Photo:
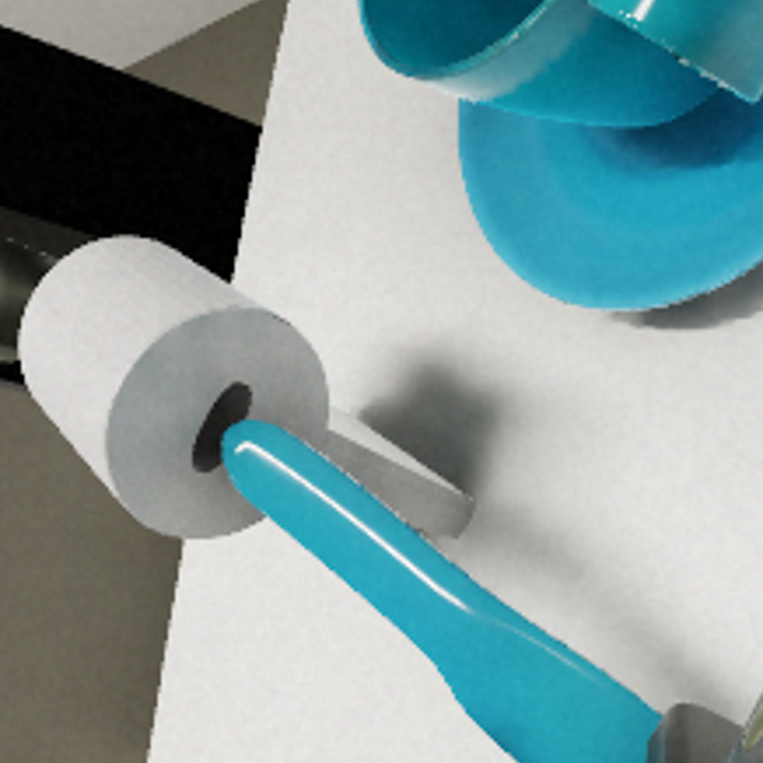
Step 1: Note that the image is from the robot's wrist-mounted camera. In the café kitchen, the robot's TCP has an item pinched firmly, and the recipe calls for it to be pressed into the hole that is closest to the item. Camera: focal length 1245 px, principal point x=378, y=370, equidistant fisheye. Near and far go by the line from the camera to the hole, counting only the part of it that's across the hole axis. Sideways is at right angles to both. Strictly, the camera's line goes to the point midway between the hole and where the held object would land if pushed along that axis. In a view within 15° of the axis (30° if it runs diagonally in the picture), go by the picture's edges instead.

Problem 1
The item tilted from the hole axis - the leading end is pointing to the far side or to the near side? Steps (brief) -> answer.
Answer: If it were straight, the item would be seen about 33° from end-on
It's seen about 59° from end-on
Its rear end leans 59 - 33 = 26° to the far side, so its leading end points to the near side
Answer: Near side
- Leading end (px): x=229, y=433
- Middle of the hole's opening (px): x=221, y=427
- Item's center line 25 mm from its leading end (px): x=349, y=533
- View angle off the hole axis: 33 degrees
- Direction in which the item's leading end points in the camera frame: [-0.71, -0.53, 0.46]
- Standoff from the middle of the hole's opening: 3.0 mm
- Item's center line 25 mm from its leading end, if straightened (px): x=309, y=502
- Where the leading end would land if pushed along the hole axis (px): x=220, y=426
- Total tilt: 26 degrees
